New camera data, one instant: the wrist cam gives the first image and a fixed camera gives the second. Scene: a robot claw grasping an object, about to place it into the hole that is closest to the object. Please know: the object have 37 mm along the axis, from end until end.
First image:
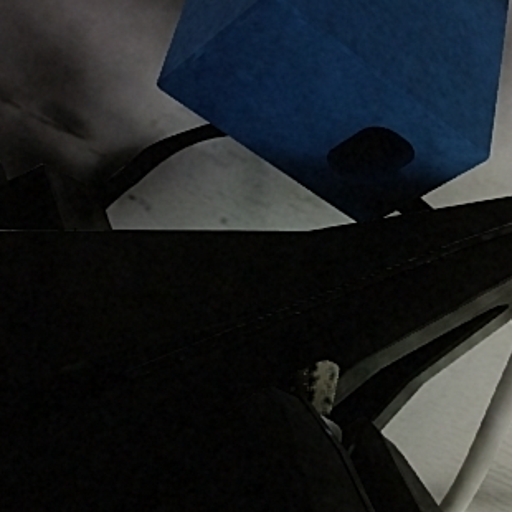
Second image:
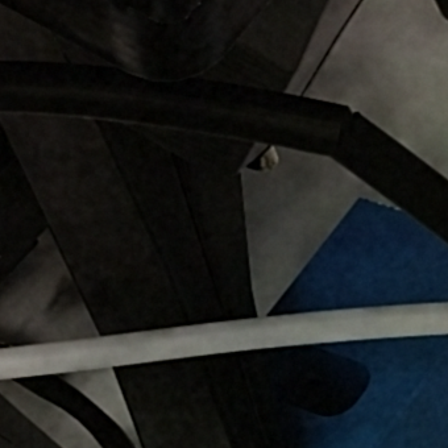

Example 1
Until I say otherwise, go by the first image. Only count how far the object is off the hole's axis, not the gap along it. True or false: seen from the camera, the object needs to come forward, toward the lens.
False
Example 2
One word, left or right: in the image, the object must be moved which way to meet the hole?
right
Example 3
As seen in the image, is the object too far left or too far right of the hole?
Too far left
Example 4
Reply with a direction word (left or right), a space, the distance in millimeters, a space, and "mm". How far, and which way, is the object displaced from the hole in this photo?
left 1.7 mm
